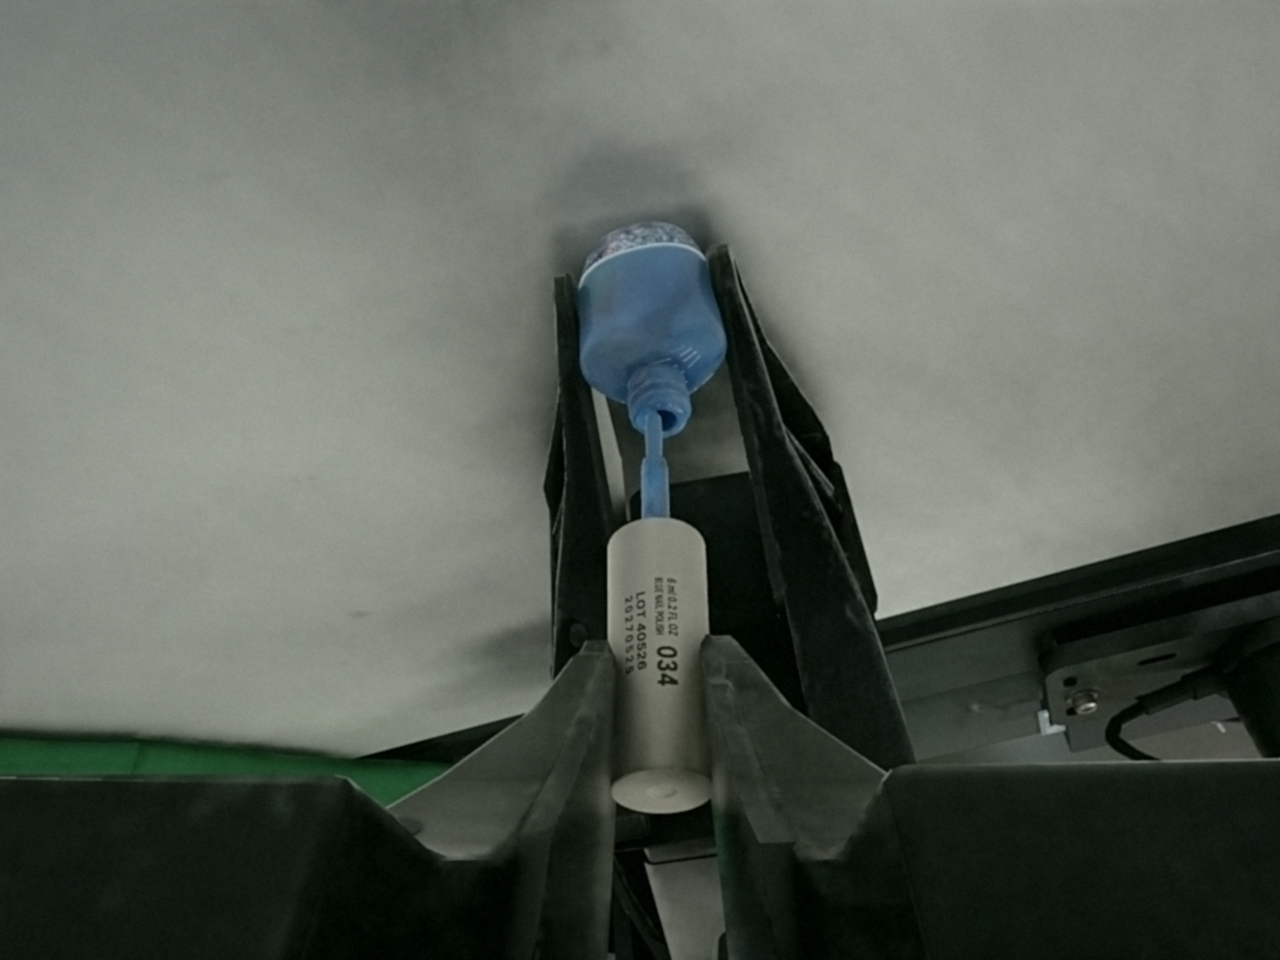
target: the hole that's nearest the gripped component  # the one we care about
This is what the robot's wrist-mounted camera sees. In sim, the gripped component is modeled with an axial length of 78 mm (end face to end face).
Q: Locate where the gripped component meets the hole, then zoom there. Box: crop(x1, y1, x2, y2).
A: crop(530, 340, 720, 530)
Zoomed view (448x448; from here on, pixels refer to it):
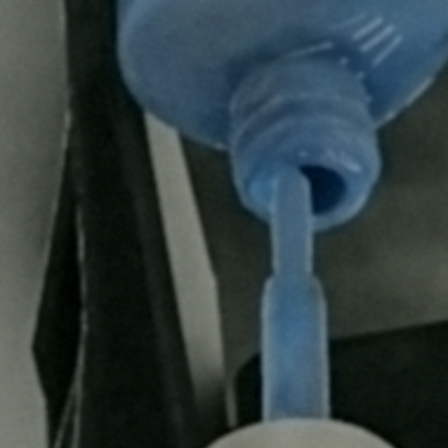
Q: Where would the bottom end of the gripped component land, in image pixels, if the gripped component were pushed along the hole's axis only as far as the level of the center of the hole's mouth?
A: (288, 158)
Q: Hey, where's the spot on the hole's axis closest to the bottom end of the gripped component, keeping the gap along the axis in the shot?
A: (311, 204)
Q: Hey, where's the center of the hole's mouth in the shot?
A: (309, 191)
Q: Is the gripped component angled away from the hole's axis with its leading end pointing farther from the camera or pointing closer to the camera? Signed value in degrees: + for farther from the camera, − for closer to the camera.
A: 4.7
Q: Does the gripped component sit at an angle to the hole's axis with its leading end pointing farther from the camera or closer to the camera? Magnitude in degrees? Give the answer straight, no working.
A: 4.7° farther
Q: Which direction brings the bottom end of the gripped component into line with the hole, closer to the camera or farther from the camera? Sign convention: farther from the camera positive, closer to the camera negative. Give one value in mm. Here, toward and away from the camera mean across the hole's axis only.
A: 4
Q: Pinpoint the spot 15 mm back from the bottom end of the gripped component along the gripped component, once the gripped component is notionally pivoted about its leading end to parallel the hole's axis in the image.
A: (308, 309)
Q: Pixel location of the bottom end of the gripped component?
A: (290, 171)
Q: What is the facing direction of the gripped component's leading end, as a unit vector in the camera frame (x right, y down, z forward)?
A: [-0.01, -0.73, 0.68]
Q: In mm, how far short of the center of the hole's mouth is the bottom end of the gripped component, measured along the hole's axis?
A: 2 mm
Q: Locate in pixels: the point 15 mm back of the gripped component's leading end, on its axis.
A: (293, 301)
